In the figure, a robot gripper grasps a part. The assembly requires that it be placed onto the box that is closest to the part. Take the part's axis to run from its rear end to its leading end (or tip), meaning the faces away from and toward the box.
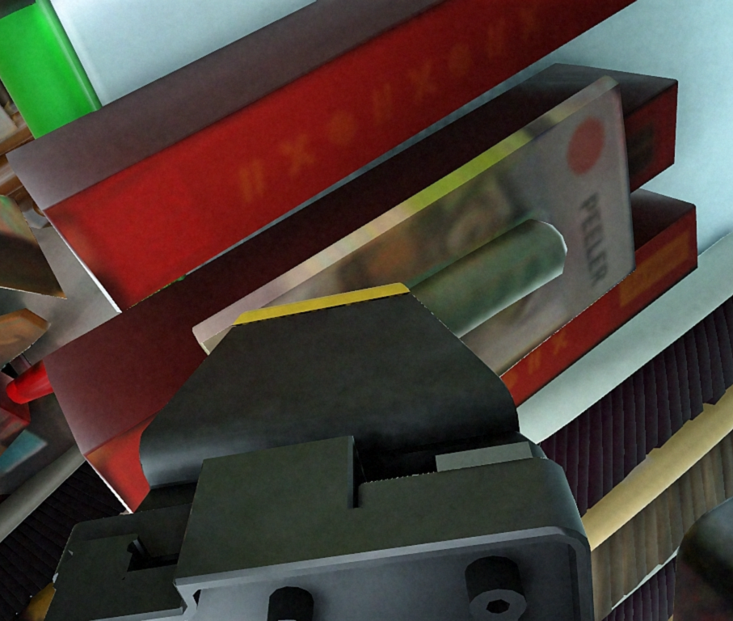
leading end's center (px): [452, 286]
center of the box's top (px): [440, 279]
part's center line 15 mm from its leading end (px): [487, 305]
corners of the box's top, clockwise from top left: [84, 456], [678, 77], [678, 161], [142, 532]
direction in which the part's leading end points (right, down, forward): [-0.52, -0.38, 0.77]
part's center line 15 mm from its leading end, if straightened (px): [488, 306]
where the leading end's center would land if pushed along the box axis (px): [445, 282]

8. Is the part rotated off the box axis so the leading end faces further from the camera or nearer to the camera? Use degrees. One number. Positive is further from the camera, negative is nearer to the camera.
1

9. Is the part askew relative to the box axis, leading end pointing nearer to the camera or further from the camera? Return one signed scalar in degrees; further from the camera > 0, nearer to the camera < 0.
1

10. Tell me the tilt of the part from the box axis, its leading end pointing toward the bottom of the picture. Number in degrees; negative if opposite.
0

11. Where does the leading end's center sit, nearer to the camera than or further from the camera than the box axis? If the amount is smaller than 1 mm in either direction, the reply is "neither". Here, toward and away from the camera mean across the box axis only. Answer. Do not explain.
further

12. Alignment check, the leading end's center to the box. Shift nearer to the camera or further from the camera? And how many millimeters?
nearer, 2.3 mm
